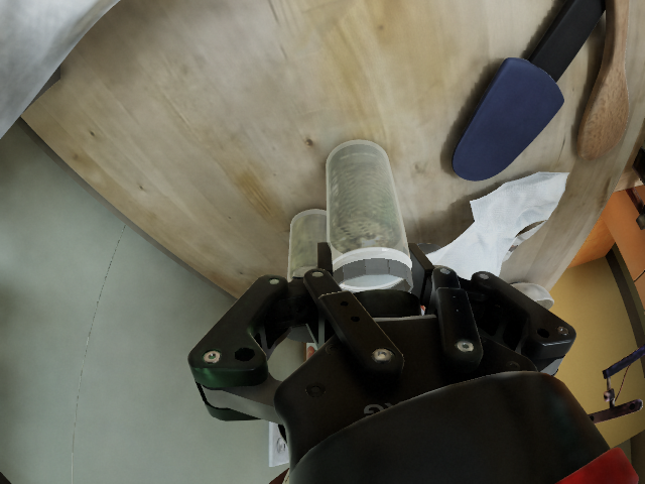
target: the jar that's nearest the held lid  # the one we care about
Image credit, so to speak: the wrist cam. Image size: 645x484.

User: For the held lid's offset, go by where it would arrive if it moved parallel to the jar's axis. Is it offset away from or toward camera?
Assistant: Away

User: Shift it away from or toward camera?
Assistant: Toward
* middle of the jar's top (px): (371, 293)
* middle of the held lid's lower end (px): (372, 309)
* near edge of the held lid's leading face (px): (370, 289)
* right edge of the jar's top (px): (412, 287)
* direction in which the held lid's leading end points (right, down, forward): [-0.01, -0.81, 0.58]

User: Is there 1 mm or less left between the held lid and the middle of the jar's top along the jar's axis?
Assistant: no
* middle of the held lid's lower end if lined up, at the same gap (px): (373, 307)
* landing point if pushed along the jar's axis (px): (371, 295)
